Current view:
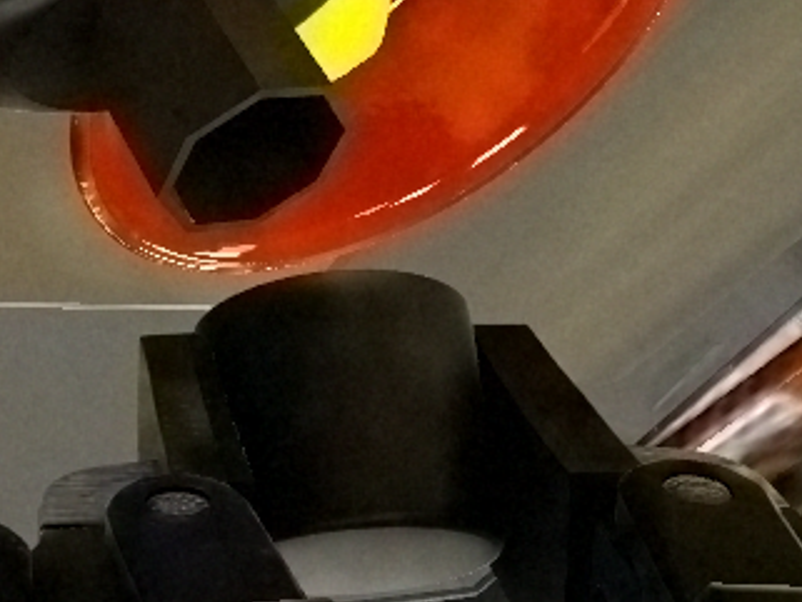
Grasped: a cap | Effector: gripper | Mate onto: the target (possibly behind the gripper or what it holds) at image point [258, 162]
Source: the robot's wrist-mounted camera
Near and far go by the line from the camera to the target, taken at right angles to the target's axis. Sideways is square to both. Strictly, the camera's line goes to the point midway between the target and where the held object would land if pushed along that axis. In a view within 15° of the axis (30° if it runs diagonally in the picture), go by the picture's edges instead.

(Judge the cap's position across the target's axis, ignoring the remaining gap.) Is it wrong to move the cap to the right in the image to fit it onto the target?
No
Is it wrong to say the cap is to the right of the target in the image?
Yes
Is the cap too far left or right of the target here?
left
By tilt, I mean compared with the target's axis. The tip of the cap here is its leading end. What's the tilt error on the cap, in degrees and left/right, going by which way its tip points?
22° right
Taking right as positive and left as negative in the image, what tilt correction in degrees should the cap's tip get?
-22°
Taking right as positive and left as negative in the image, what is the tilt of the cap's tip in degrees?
22°
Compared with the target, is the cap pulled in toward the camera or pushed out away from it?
Pushed out
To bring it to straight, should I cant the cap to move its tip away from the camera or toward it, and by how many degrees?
Tip away from the camera, 2°
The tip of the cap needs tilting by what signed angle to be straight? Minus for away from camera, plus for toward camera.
-2°
